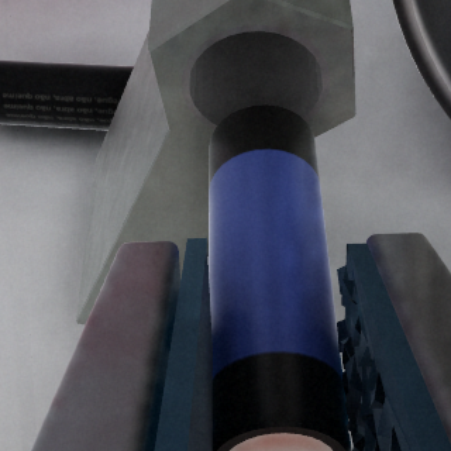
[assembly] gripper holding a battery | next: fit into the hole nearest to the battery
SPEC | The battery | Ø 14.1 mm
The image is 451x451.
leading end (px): (261, 138)
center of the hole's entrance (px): (255, 85)
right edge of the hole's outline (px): (323, 83)
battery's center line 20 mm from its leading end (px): (267, 244)
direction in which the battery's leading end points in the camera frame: [0.00, -0.74, 0.68]
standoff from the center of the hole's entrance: 4.0 mm
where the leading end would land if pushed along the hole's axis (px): (261, 118)
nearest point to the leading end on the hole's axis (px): (256, 106)
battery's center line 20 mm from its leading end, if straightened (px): (265, 255)
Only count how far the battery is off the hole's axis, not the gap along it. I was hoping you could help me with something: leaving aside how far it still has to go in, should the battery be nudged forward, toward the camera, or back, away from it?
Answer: forward
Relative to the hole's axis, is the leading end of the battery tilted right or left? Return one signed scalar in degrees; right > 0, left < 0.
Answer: -1
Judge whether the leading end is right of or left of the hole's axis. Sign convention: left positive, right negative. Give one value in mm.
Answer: -0.6
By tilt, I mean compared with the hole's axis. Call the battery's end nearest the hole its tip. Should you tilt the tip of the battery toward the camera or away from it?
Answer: toward
